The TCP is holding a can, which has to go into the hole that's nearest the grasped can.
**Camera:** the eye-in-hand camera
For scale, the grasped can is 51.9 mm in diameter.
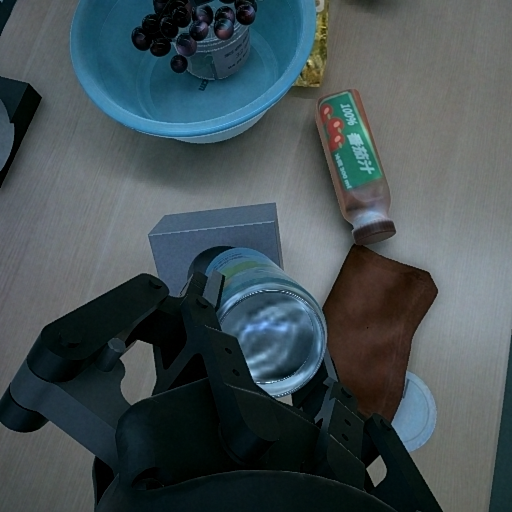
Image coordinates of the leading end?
(240, 284)
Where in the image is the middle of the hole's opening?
(225, 281)
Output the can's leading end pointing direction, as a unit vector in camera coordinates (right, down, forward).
[-0.13, -0.13, 0.98]
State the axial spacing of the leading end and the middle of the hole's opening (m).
0.0148 m
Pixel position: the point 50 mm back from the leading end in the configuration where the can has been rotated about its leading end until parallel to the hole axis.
(232, 324)
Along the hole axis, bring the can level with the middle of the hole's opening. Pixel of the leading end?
(242, 274)
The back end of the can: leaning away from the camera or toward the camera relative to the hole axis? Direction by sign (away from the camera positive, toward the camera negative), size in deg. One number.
-18
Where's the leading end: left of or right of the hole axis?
Right
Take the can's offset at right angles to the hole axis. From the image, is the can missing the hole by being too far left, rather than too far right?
No
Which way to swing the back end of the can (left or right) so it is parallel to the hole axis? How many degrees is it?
Left, 7°
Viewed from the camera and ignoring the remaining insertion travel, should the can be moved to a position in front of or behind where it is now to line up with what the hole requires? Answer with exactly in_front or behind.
behind
